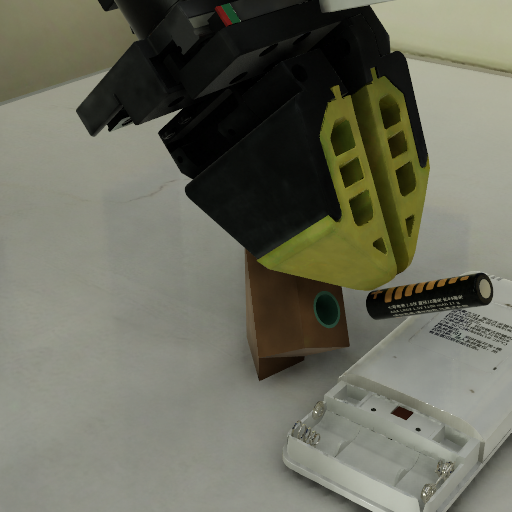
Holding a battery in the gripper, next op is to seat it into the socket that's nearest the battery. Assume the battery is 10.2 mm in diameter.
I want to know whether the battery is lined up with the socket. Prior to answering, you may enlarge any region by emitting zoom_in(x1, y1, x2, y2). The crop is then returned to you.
zoom_in(270, 180, 500, 410)
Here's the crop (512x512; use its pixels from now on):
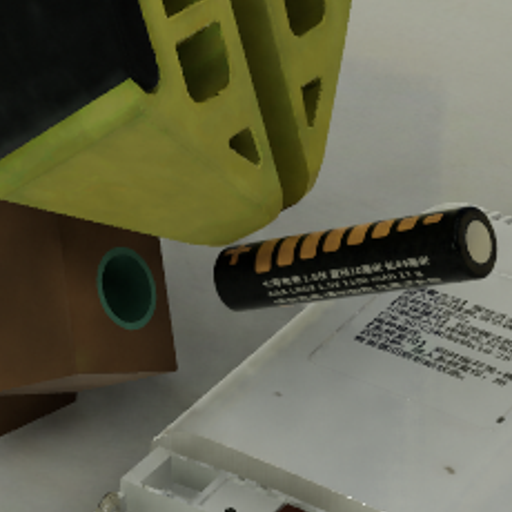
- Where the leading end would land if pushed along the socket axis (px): (137, 302)

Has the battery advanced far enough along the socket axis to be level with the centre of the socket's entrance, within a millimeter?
No
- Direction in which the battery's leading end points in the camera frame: [-0.67, 0.16, 0.72]
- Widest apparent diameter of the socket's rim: 70 px
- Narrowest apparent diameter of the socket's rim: 47 px
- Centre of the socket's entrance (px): (126, 288)
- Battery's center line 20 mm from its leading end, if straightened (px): (331, 254)
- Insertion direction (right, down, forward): [-0.65, 0.22, 0.72]

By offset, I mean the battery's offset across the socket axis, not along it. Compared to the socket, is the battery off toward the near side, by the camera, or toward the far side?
Toward the far side, 2 mm.

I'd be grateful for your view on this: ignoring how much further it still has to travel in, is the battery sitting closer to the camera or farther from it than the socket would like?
farther

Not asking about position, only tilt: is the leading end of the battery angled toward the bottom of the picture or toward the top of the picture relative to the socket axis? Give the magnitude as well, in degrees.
4 degrees up

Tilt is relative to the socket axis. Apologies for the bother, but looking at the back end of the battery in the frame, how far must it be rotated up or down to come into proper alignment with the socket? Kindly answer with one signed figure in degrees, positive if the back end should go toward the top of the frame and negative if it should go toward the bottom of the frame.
+4°
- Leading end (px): (227, 280)
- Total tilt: 4 degrees
